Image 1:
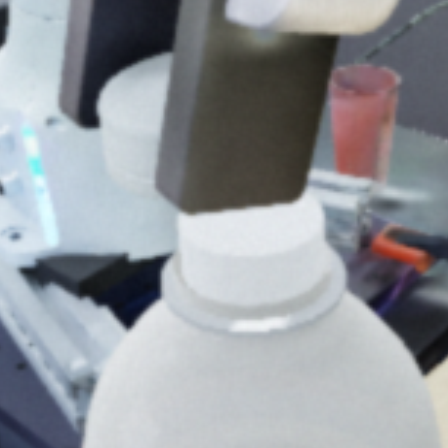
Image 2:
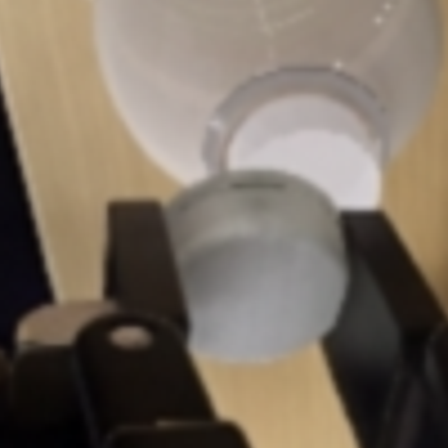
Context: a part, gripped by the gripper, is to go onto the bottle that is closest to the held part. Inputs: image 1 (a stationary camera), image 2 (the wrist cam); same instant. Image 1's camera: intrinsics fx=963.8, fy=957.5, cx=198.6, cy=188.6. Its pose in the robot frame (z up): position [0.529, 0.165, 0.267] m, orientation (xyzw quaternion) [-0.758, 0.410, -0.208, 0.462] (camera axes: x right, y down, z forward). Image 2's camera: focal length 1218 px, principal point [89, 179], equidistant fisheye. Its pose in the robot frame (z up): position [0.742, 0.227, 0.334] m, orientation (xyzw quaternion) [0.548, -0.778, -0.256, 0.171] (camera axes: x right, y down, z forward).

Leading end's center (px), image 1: [196, 151]
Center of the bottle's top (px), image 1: [250, 215]
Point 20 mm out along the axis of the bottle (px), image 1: [244, 95]
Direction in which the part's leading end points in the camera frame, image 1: [0.13, 0.83, 0.54]
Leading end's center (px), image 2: [245, 243]
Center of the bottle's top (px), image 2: [306, 193]
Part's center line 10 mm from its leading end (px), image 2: [252, 294]
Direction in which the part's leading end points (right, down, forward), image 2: [-0.01, -0.66, 0.75]
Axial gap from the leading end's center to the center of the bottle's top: 8.3 mm
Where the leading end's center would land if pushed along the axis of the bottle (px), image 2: [240, 207]
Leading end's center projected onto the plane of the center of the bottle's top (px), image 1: [200, 197]
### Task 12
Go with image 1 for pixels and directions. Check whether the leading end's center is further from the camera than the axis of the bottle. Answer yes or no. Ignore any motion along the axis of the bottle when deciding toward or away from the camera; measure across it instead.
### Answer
Yes
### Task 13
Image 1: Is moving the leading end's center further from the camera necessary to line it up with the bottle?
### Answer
No
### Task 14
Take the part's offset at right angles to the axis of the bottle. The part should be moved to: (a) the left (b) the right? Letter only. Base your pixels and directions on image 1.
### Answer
b
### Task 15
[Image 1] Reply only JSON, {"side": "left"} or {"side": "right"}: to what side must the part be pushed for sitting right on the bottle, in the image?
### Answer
{"side": "right"}
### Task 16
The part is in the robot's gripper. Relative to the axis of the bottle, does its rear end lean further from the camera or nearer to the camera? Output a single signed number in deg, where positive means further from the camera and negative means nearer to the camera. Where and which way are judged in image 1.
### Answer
-4.0
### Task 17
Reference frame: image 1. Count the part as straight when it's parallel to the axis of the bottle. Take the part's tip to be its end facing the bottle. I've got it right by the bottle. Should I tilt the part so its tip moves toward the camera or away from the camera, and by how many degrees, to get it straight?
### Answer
Tip toward the camera, 4.0°
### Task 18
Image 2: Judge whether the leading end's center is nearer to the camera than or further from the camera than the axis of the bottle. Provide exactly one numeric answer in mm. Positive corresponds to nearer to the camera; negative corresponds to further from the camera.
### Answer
-0.3
